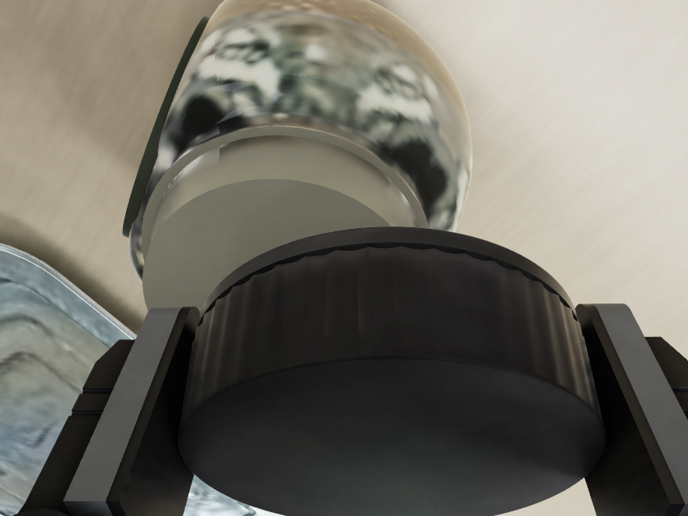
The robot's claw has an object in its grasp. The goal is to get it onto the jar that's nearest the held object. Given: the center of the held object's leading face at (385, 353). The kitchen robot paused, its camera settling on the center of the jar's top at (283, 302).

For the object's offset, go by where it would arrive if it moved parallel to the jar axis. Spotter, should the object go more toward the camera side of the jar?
No
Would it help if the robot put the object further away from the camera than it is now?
Yes
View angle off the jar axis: 40°
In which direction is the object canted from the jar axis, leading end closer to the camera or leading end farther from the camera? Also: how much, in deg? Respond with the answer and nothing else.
14° closer
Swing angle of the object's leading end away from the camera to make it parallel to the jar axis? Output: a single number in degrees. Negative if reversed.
14
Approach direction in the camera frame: [0.00, -0.61, 0.79]
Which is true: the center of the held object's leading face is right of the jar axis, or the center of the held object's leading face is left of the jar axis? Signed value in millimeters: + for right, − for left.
19.2
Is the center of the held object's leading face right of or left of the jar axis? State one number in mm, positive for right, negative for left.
19.2
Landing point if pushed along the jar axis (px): (381, 287)
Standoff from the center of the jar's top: 18.3 mm
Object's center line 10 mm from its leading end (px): (386, 406)
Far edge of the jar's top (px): (285, 396)
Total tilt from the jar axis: 14°
